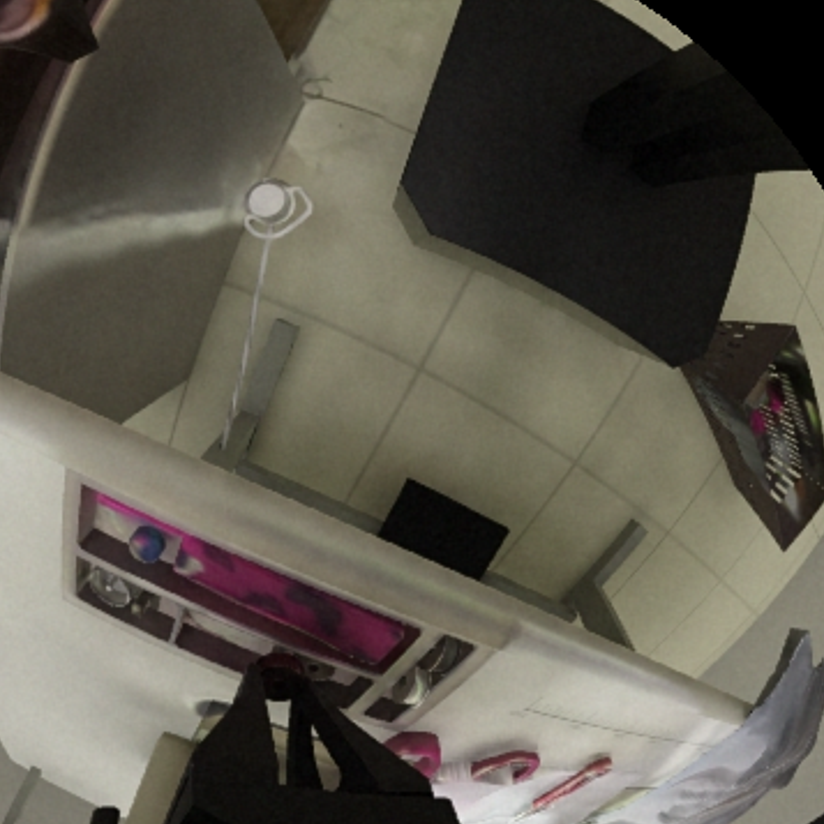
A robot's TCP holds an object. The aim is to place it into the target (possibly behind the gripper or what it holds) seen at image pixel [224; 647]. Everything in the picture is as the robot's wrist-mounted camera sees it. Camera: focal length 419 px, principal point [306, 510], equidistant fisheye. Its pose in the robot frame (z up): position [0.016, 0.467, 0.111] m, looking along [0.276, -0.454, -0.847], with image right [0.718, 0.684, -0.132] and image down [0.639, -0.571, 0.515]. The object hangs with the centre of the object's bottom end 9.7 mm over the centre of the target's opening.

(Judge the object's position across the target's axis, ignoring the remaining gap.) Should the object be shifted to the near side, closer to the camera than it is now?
No

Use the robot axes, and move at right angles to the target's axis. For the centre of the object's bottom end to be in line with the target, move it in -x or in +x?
-x

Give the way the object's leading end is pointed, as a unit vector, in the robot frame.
[-0.04, -0.22, -0.97]

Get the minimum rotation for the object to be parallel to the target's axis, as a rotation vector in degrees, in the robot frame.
[13, -2, 0]

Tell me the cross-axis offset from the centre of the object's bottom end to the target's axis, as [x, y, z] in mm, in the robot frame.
[-17.7, -19.1, 0.0]

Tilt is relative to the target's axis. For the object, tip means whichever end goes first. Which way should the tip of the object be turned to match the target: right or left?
Right

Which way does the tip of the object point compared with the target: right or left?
Left

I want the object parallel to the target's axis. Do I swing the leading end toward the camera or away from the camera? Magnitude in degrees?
Toward, 10 degrees

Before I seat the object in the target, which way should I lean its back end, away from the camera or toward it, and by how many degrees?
Away from the camera, by 10 degrees.

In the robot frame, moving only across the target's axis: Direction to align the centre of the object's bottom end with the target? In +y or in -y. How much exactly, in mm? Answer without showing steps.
-y, 19.1 mm

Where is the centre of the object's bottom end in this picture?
[278, 670]

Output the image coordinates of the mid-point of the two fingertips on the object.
[274, 681]

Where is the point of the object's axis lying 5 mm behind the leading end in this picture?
[278, 678]

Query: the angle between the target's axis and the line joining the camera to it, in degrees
53 degrees

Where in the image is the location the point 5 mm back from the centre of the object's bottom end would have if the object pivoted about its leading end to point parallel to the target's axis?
[276, 679]

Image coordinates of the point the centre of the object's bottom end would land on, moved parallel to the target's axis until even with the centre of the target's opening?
[282, 652]
